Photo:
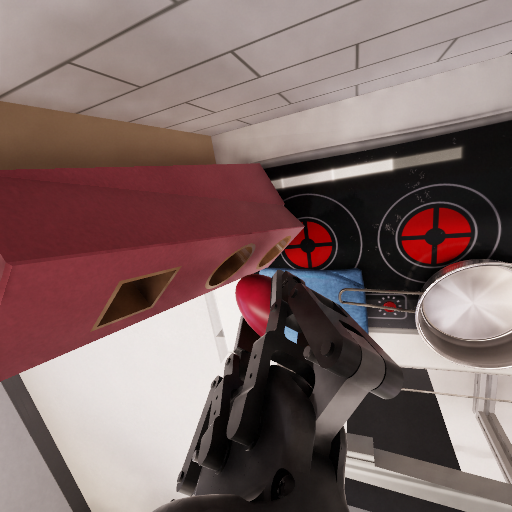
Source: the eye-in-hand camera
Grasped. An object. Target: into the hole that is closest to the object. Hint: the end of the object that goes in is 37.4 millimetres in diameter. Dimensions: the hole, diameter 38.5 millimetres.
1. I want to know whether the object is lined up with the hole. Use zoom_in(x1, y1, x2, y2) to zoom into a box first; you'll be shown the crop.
zoom_in(180, 230, 280, 330)
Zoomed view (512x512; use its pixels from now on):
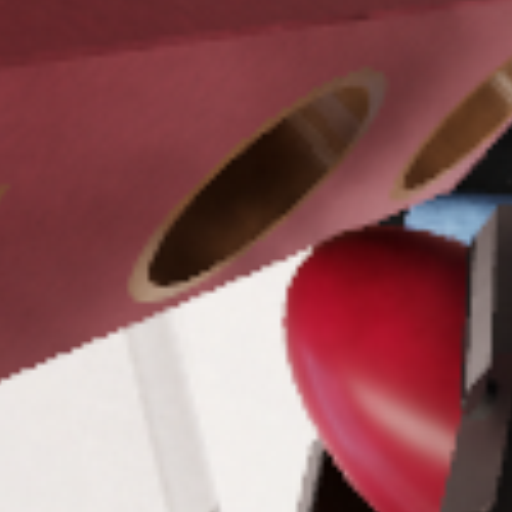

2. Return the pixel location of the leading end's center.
[304, 256]

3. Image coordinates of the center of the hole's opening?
[263, 188]

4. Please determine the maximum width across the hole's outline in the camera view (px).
289 px

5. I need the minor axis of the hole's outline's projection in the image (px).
76 px

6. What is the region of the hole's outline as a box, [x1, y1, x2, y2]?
[149, 85, 370, 286]

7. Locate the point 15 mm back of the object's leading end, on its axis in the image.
[384, 327]

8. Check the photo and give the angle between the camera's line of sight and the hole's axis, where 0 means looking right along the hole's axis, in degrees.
75 deg

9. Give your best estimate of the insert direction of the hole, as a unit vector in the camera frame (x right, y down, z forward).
[-0.67, -0.71, 0.23]

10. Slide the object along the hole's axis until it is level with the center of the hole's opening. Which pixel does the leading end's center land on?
[267, 214]

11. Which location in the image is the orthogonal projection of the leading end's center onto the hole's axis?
[303, 232]

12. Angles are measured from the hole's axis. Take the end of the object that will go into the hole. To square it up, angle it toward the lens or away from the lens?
Away from the lens

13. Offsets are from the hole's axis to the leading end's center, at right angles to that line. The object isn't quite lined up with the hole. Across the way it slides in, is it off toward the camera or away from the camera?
away

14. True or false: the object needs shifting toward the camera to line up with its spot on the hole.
True

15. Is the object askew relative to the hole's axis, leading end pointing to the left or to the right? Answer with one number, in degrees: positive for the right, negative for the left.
-6

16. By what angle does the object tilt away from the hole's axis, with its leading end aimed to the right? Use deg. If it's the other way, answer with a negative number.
-6
